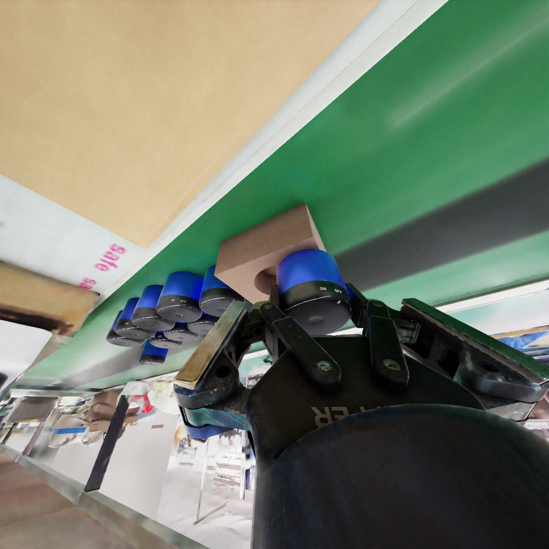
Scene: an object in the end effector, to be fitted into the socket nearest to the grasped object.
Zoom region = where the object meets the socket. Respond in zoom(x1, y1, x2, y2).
zoom(200, 140, 400, 340)
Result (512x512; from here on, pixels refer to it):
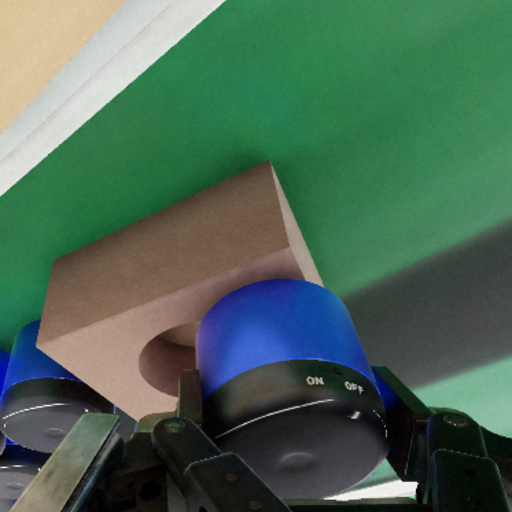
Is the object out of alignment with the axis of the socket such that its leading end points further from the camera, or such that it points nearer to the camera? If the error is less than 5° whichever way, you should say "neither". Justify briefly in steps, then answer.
If it were straight, the object would be seen about 54° from end-on
It's seen about 44° from end-on
Its rear end leans 54 - 44 = 10° nearer to the camera, so its leading end points further from the camera
So: Further
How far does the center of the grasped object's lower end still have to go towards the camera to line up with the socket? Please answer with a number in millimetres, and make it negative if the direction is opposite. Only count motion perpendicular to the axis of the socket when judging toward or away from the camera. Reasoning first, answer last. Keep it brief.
Leading end at (272, 340), socket at (208, 365)
Gap along the axis ≈ 5.6 mm
Pushed straight in, it lands at (270, 329)
Its miss has a component of 28.7 px nearer to the camera
Scale that way ≈ 1.43 px/mm
Offset = 28.7 / 1.43 = 20.1 mm
So: -20.1
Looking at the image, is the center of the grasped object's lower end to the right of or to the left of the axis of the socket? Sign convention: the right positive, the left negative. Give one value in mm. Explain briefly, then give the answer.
Leading end at (272, 340), socket at (208, 365)
Gap along the axis ≈ 5.6 mm
Pushed straight in, it lands at (270, 329)
Its miss has a component of 65.8 px to the right
Scale that way ≈ 2.45 px/mm
Offset = 65.8 / 2.45 = 26.9 mm
So: 26.9
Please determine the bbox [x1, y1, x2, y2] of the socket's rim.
[138, 320, 278, 400]
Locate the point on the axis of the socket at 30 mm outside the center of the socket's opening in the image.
(212, 428)
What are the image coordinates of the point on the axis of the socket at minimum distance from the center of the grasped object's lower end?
(209, 375)
